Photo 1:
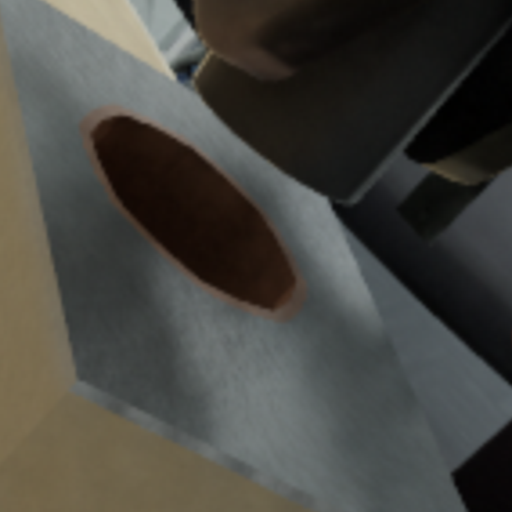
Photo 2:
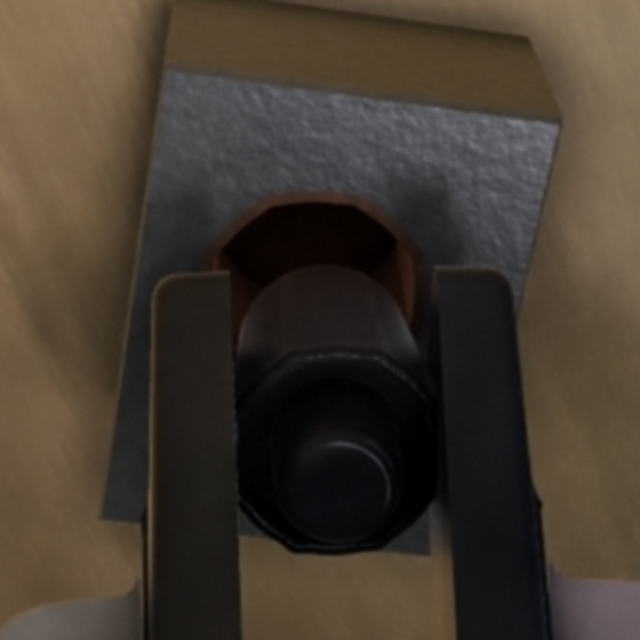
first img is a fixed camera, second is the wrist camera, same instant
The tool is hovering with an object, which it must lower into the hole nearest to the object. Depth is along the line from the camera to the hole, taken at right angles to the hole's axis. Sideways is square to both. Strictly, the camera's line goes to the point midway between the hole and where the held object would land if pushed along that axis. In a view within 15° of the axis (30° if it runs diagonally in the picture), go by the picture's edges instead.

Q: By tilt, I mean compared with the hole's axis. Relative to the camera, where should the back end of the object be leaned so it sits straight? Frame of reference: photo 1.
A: Toward the camera
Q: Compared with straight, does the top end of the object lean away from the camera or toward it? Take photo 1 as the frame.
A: away
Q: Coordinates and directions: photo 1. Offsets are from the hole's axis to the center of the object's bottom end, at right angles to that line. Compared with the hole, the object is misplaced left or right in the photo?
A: Right
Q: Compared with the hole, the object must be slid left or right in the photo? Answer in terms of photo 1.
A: Left
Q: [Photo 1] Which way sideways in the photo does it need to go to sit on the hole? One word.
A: left
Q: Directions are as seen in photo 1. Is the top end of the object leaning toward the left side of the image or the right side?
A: Left side
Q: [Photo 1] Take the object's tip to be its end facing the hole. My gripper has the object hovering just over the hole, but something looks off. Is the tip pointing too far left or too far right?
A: Too far right.
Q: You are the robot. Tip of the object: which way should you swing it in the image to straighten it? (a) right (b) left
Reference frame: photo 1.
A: b
